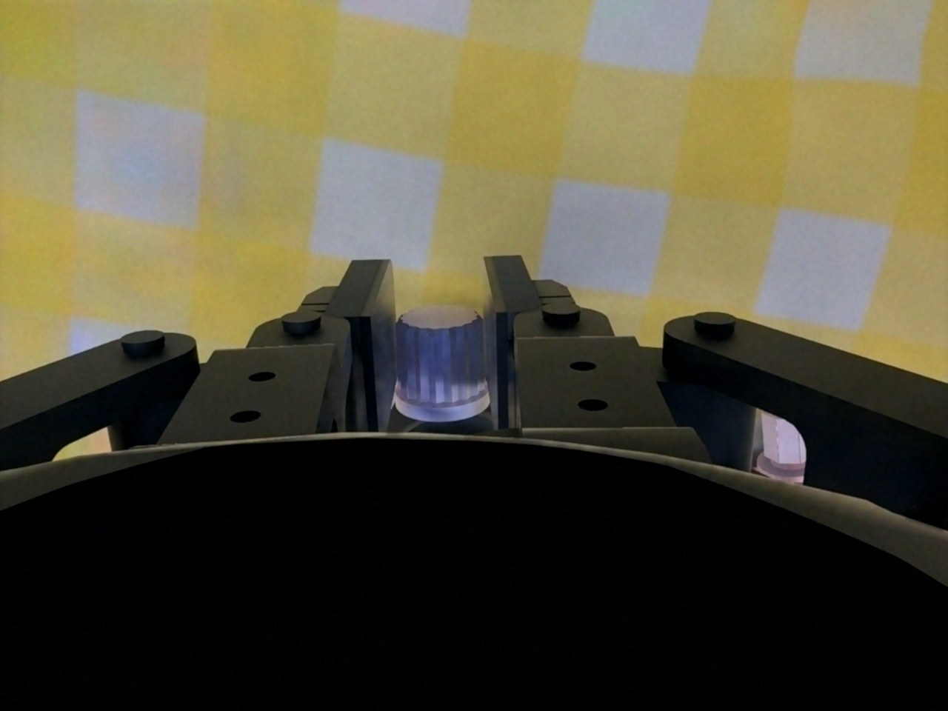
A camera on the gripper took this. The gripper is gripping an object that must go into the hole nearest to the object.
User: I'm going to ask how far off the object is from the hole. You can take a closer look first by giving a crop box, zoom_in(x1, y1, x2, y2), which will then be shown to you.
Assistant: zoom_in(320, 230, 550, 460)
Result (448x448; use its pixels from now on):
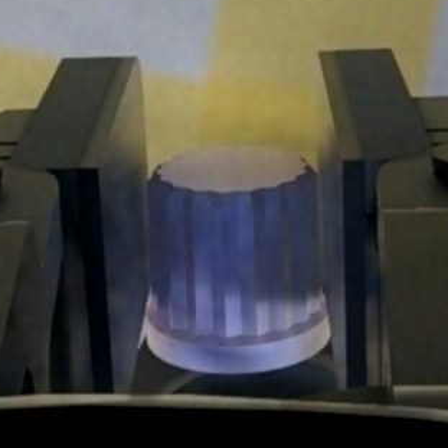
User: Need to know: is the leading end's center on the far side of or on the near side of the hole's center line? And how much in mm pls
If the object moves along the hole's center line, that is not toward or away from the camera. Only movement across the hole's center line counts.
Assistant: 0 mm
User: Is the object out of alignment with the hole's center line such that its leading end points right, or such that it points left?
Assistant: Left
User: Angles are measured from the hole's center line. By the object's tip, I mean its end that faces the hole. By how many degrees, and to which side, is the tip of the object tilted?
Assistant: 9° to the left
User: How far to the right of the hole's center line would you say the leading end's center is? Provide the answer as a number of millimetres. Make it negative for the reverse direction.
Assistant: +1
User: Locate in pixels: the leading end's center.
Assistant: [238, 334]
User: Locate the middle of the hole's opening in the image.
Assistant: [247, 401]
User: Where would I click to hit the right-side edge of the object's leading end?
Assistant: [329, 327]
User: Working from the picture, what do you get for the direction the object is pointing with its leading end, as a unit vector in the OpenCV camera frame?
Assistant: [0.02, 0.93, 0.35]
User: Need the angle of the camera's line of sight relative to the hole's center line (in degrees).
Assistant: 64
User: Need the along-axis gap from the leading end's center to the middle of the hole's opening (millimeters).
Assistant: 7
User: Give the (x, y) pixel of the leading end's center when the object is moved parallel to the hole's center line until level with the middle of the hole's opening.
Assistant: [252, 398]
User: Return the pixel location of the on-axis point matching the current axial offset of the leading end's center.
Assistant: [233, 337]
